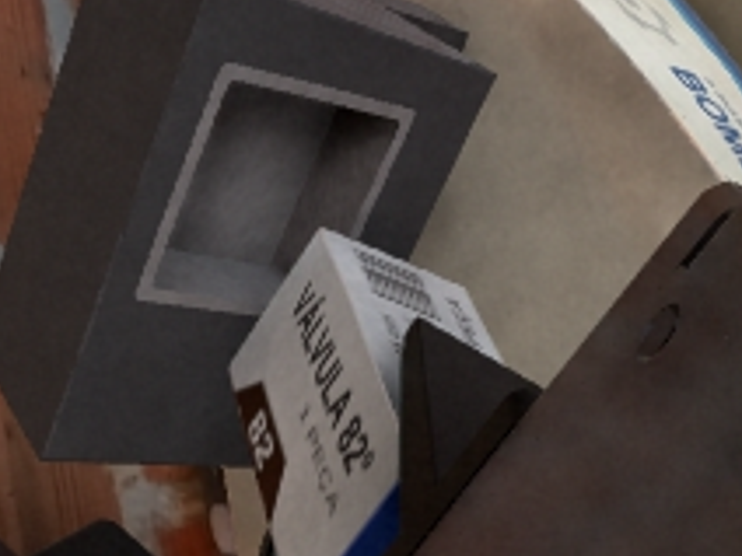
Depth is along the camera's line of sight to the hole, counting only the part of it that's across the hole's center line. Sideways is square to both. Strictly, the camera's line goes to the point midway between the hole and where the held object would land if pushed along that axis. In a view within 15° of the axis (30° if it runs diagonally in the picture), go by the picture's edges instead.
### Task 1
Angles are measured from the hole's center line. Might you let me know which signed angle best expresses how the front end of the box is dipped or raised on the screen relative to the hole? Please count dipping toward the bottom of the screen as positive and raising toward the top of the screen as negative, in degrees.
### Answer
-14°
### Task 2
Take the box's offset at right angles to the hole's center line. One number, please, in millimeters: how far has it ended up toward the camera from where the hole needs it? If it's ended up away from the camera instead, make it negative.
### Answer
-27.8 mm
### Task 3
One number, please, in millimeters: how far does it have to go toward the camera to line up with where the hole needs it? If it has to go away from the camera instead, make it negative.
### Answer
+27.8 mm
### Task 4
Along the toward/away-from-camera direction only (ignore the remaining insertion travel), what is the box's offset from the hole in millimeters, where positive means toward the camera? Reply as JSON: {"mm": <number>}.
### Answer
{"mm": -27.8}
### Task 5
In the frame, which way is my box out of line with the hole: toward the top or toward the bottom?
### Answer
bottom
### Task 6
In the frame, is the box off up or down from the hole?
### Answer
down
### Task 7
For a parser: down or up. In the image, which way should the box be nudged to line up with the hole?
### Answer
up
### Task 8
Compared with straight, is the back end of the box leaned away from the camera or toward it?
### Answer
Toward the camera
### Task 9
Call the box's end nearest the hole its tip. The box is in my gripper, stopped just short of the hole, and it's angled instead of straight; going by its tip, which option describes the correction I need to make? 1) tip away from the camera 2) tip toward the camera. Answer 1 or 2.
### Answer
2
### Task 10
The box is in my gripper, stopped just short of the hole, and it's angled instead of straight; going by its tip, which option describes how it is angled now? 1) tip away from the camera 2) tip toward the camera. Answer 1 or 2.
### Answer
1
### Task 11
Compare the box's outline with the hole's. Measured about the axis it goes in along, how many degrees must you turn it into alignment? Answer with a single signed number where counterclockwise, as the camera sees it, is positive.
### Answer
+6 degrees
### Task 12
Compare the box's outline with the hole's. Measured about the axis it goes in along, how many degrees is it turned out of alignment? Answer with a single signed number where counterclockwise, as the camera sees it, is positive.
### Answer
-6 degrees
